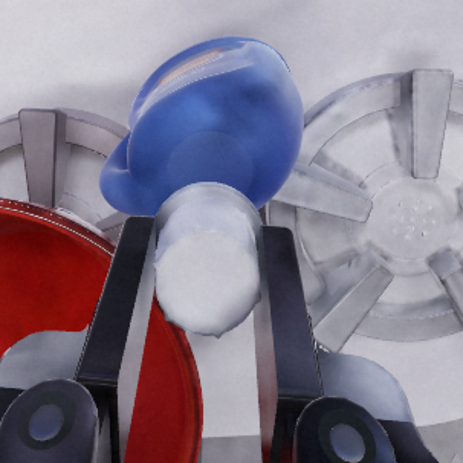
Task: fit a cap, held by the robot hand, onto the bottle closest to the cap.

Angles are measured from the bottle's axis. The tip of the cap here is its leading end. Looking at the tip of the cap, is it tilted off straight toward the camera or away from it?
Away
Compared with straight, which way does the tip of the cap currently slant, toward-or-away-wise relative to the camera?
Away from the camera
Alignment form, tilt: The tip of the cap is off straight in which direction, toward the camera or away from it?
The tip is off straight by 10° away from the camera.
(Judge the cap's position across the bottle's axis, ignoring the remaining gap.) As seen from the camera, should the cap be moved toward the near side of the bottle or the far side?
near
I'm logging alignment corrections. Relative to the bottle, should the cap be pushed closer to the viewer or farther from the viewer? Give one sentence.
It should be pushed closer to the viewer.
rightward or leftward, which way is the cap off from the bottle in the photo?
rightward
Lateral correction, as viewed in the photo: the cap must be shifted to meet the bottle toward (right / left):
Left
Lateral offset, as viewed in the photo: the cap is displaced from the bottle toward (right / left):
Right
